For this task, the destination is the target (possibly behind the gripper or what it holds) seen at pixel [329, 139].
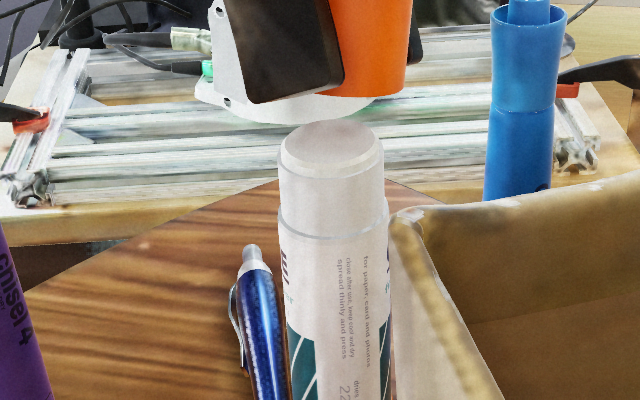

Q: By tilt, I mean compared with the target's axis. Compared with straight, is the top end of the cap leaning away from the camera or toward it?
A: Away

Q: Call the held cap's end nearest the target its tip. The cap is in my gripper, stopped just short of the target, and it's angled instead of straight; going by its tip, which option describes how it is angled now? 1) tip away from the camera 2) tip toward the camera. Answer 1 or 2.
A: 2

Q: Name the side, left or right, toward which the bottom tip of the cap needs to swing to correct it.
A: right

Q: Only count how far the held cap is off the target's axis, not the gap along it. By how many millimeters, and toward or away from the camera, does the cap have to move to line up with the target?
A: 2.4 mm toward the camera.

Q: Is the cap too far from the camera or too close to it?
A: Too far from the camera, by 2.4 mm.

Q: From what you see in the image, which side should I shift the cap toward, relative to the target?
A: The left

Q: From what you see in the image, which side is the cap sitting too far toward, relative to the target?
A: The right

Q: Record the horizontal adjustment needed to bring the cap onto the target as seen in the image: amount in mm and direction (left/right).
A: 3.6 mm left
